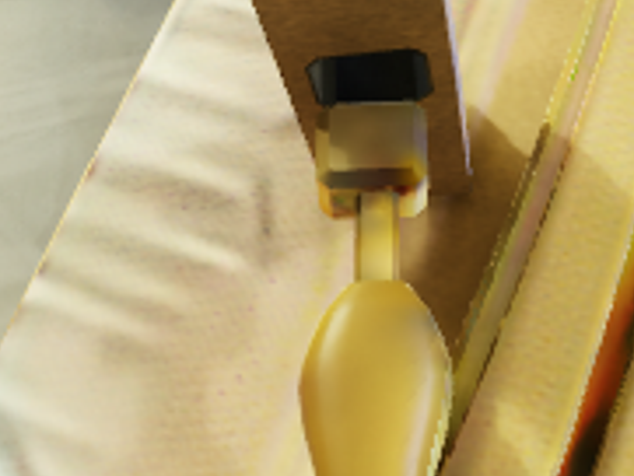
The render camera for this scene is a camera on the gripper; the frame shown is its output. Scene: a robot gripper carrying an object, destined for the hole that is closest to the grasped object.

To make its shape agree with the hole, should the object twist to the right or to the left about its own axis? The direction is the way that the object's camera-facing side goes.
Left

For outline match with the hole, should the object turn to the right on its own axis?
No

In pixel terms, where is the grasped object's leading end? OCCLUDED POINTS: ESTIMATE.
(371, 118)

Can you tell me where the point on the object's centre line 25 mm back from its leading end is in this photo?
(375, 208)

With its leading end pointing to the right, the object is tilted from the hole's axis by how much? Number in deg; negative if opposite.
0

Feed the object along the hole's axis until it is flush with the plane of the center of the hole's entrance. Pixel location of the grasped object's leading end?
(370, 100)

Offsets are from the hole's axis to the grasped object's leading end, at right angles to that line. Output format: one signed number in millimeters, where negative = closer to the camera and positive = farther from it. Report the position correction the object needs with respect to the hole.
-8.9

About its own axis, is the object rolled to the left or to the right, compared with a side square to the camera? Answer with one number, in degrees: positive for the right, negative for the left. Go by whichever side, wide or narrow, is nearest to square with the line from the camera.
0

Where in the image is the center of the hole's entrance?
(370, 80)

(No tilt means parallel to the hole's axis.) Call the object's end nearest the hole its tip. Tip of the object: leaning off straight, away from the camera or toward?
Away

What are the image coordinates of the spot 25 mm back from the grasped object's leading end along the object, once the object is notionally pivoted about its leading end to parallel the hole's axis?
(374, 210)
